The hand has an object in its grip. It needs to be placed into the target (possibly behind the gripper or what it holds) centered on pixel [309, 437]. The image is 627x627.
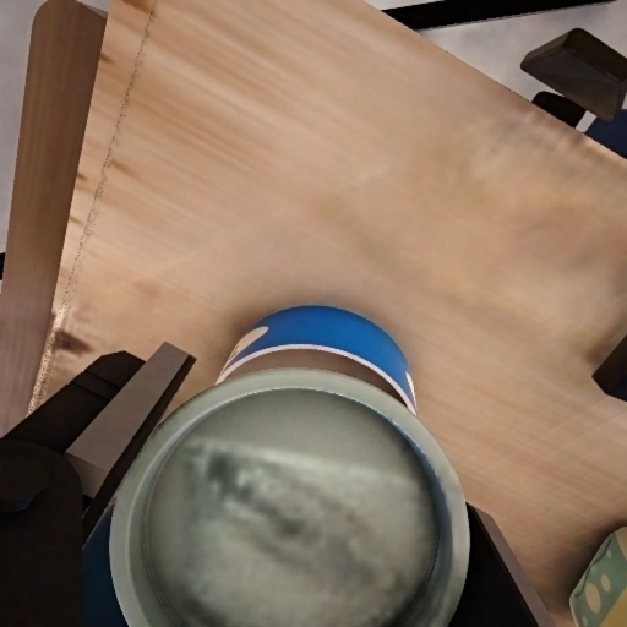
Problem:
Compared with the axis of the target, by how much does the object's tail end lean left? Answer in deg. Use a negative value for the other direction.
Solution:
-6

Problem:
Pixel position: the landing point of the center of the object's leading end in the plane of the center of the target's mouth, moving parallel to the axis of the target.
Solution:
(313, 411)

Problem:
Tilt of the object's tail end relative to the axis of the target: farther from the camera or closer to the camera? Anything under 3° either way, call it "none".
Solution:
closer

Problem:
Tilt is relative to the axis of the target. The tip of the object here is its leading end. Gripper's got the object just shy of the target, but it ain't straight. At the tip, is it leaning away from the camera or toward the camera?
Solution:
Away

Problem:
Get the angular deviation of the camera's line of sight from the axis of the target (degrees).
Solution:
44°

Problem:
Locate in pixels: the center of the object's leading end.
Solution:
(292, 524)

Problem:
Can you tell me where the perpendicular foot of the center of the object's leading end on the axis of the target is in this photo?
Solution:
(288, 553)

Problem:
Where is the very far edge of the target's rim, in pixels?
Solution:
(296, 506)

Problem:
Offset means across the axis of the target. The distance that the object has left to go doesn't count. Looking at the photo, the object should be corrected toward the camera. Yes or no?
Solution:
No

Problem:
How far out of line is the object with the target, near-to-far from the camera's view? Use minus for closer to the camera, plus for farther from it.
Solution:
-9.6 mm

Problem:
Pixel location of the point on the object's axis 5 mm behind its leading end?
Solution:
(292, 538)

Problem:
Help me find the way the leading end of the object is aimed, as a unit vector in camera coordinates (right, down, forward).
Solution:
[-0.05, -0.05, 1.00]

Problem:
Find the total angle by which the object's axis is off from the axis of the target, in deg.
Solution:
25°
